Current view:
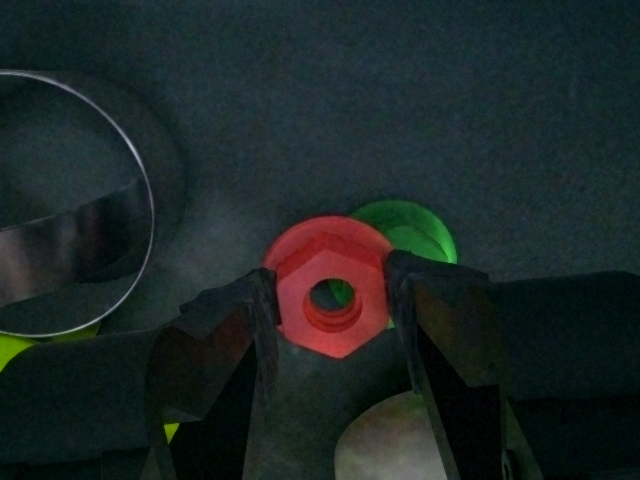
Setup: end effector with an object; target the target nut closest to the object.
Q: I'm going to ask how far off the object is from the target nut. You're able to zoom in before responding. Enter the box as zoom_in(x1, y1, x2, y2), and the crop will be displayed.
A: zoom_in(130, 70, 500, 440)
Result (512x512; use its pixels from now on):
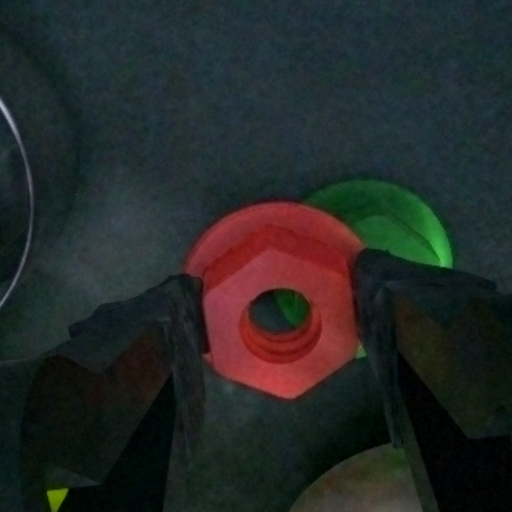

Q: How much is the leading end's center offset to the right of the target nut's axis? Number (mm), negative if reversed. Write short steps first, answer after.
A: Leading end at (278, 294), target nut at (368, 288)
Gap along the axis ≈ 1.5 mm
Pushed straight on, it lands at (278, 292)
Its miss has a component of 89.6 px to the left
Scale that way ≈ 5.72 px/mm
Offset = 89.6 / 5.72 = 15.7 mm
Answer: -15.7

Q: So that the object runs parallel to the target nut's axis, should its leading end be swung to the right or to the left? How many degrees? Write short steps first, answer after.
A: Leading end at (278, 294)
10 mm back along its center line: (280, 318)
If it were straight, that would be at (279, 314)
The difference has a component of 0.5 px to the right
At about 6.13 px/mm, that's 0.5 / 6.13 = 0.1 mm
Its back end leans asin(0.1 / 10) = 1° that way, so its leading end points to the left
Answer: Right, 1°

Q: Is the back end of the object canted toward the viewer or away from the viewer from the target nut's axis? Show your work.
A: If it were straight, the object would be seen about 19° from end-on
It's seen about 23° from end-on
Its back end leans 23 - 19 = 4° away from the viewer, so its leading end points toward the viewer
Answer: Away
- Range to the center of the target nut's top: 15.7 cm
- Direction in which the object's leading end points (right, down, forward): [-0.01, -0.32, 0.95]
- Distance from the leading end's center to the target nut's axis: 15.8 mm
